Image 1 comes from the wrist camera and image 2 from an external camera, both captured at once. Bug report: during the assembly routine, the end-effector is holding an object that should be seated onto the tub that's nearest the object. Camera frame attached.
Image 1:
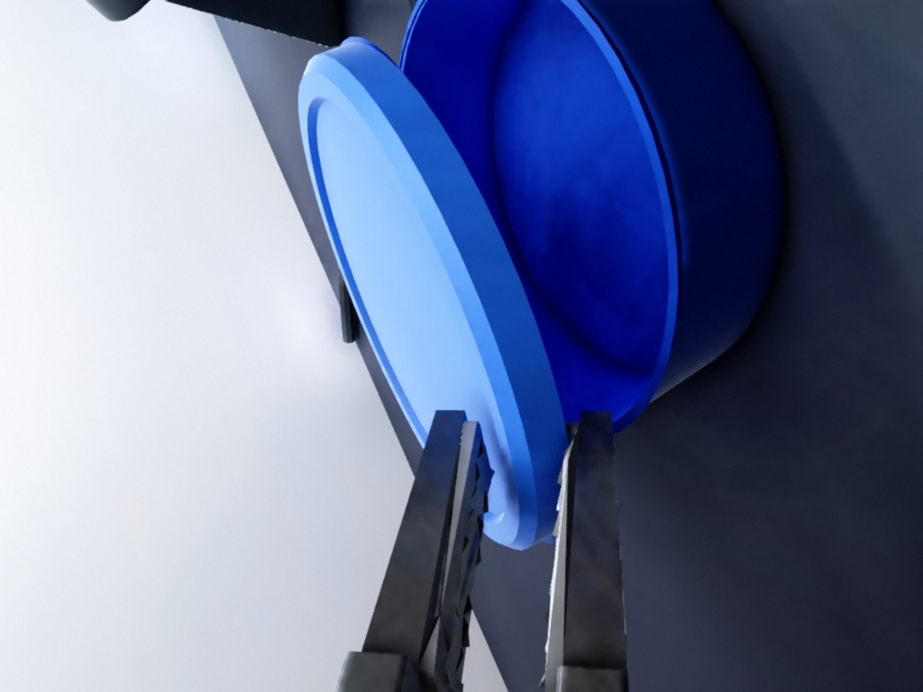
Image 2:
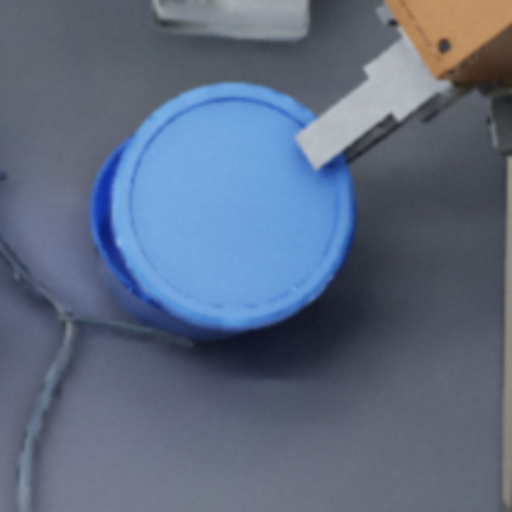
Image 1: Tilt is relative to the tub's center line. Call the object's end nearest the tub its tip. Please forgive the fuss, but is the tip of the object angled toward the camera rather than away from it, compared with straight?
Yes

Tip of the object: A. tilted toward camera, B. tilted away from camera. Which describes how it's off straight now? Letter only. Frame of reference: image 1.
A

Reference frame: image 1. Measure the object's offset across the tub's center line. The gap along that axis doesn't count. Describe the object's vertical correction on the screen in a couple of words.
Move it up

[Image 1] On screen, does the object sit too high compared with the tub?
No

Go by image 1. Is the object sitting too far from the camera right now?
Yes

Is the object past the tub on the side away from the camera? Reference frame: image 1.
Yes

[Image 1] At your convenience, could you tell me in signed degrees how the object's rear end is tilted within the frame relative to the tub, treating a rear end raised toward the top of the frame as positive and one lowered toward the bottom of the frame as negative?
-4°
